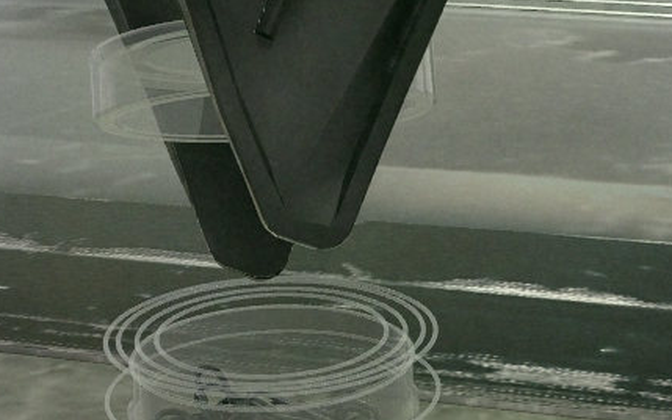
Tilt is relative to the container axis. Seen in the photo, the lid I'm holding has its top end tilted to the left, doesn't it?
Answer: Yes
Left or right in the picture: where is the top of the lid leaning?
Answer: Left
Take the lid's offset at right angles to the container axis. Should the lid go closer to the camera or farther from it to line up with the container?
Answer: Farther
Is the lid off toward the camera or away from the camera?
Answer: toward the camera
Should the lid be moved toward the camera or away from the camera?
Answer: away from the camera
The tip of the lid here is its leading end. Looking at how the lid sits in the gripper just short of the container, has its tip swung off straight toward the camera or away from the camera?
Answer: Its tip has swung 23.0° toward the camera.
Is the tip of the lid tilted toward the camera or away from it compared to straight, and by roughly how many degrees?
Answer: Toward the camera, 23.0°
